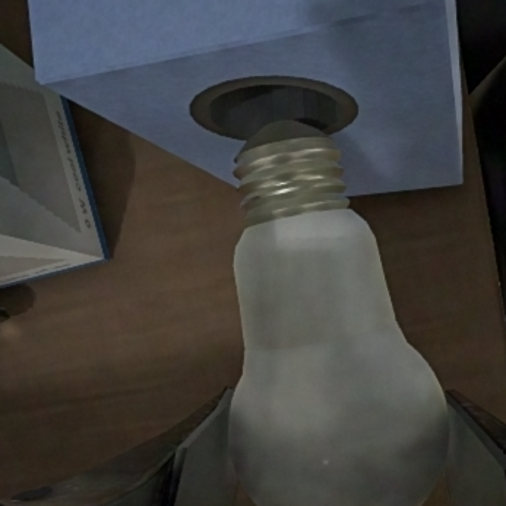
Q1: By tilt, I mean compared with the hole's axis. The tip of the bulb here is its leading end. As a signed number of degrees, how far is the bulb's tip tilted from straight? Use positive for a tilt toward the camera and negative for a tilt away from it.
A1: +6°

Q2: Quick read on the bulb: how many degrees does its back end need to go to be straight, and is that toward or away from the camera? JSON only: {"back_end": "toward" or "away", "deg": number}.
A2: {"back_end": "toward", "deg": 6}

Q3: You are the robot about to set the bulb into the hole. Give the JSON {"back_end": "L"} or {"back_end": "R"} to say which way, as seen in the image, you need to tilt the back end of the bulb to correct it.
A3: {"back_end": "L"}

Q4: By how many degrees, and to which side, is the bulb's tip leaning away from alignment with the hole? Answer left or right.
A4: 9 degrees, left

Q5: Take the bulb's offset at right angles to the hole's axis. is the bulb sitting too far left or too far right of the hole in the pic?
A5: too far right

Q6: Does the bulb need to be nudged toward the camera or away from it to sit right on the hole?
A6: Toward it

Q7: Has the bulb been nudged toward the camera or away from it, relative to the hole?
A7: Away from it
